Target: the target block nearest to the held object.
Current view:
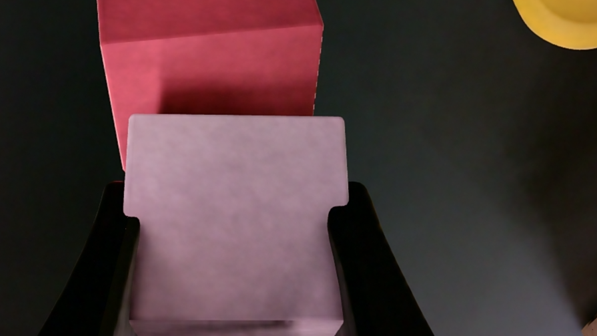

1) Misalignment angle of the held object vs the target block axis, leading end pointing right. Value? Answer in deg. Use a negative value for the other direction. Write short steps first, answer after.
Leading end at [234, 156]
30 mm back along its center line: [234, 322]
If it were straight, that would be at [262, 306]
The difference has a component of 31.2 px left
At about 6.18 px/mm, that's 31.2 / 6.18 = 5.0 mm
Its tail end leans asin(5.0 / 30) = 10° that way, so its leading end points right
Answer: 10
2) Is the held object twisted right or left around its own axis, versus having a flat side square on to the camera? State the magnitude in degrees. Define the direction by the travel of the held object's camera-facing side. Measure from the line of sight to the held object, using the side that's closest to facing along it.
1° right
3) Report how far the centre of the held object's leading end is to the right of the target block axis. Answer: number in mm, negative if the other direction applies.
1.6
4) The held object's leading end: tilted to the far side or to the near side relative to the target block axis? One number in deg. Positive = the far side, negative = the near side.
-13
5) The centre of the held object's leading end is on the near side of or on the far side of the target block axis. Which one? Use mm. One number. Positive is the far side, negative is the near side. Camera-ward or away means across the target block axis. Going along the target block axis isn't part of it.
7.3
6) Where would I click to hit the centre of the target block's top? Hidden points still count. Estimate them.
[216, 105]
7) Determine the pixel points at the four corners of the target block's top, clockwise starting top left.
[98, 44], [327, 22], [310, 153], [123, 176]
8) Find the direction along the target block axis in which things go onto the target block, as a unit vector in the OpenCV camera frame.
[-0.17, -0.78, 0.60]
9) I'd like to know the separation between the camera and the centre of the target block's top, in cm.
14.3 cm
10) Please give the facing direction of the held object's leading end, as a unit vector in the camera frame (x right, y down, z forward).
[-0.02, -0.91, 0.41]
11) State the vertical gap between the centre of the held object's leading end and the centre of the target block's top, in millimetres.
6.3
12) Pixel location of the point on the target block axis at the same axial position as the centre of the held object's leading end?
[221, 133]
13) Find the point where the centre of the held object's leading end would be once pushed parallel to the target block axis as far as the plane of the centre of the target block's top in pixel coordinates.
[229, 128]
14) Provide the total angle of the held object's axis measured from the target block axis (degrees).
16
